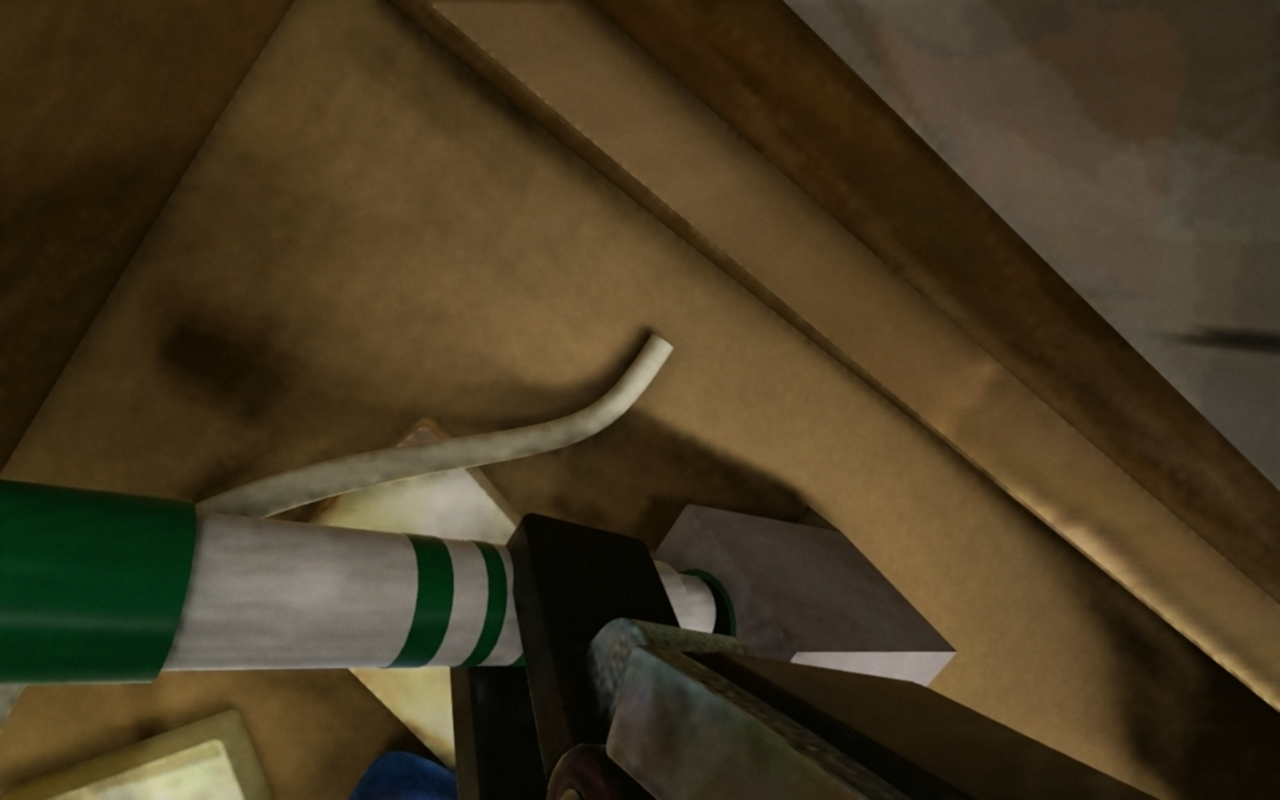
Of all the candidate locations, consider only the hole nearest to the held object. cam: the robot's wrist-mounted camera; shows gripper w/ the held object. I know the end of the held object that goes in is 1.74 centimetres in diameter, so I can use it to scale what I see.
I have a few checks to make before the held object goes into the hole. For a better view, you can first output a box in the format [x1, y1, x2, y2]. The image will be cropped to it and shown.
[390, 340, 850, 800]
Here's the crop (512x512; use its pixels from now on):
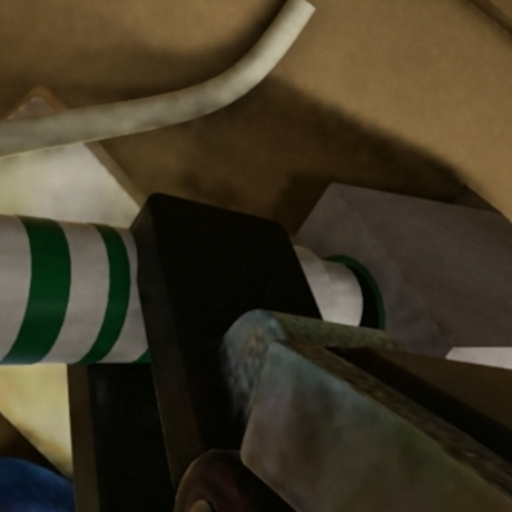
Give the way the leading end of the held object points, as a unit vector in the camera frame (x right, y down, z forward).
[0.75, 0.22, 0.63]
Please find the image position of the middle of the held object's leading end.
(333, 303)
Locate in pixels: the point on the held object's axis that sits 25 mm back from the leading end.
(211, 297)
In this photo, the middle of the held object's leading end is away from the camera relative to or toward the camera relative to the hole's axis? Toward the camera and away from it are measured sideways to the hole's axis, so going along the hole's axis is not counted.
Toward
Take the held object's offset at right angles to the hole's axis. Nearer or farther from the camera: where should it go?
farther
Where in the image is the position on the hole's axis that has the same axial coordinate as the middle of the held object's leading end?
(326, 320)
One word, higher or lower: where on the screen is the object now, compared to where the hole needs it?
higher
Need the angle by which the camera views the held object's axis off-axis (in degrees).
45
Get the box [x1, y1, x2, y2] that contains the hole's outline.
[297, 262, 379, 382]
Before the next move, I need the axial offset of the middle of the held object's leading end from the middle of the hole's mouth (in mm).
2.4
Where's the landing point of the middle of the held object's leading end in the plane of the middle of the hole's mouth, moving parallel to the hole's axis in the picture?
(343, 303)
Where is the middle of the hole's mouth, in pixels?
(336, 320)
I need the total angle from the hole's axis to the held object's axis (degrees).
0
